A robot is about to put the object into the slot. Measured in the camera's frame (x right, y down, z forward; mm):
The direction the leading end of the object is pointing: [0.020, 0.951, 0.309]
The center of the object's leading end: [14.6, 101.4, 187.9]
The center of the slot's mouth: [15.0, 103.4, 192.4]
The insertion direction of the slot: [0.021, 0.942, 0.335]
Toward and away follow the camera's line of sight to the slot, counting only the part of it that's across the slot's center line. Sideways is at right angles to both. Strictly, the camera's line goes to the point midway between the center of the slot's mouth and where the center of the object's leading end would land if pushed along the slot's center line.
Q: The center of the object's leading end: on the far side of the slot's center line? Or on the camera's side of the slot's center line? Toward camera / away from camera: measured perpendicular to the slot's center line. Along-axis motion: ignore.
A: camera's side
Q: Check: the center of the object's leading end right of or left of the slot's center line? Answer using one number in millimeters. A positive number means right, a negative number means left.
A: 0.0
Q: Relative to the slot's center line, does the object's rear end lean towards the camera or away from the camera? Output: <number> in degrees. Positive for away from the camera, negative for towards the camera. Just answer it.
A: 2
